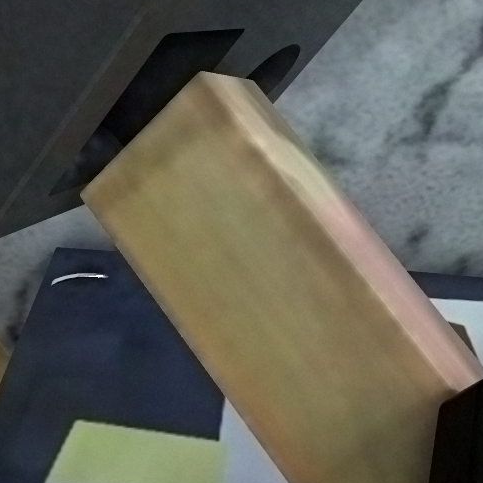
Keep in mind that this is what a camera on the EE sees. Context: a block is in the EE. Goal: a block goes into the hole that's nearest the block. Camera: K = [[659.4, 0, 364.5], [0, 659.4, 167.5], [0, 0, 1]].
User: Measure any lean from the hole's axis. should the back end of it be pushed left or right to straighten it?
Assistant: right
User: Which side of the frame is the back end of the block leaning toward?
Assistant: Left
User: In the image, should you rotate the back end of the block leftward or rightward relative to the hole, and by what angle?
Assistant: Rightward, 6°
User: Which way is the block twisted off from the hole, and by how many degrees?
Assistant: Clockwise, 8°
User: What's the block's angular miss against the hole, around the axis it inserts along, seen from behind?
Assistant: 8 degrees clockwise
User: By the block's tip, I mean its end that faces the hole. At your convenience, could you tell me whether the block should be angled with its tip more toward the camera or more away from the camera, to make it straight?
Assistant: Toward
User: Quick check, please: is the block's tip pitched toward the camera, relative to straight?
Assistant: No
